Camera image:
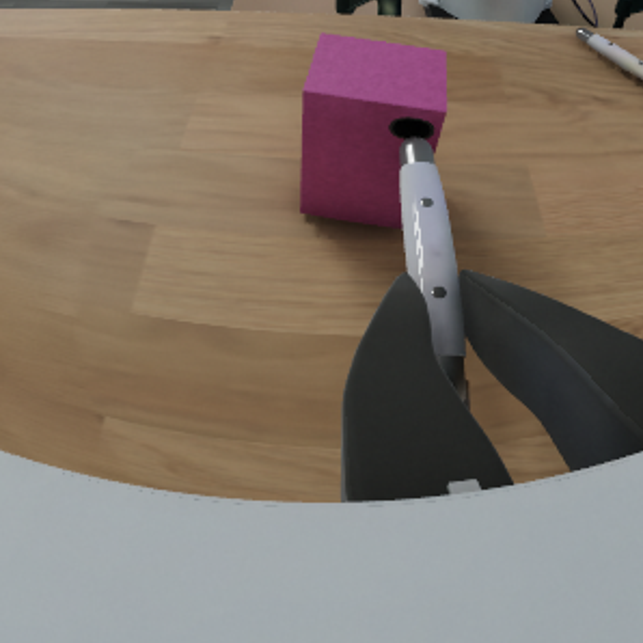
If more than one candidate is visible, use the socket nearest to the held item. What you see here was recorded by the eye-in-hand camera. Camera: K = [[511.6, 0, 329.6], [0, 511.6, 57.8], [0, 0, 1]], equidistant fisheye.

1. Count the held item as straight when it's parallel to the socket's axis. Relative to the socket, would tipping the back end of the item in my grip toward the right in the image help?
No
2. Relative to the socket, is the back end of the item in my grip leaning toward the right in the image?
Yes
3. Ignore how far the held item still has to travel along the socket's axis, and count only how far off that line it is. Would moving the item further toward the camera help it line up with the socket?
No
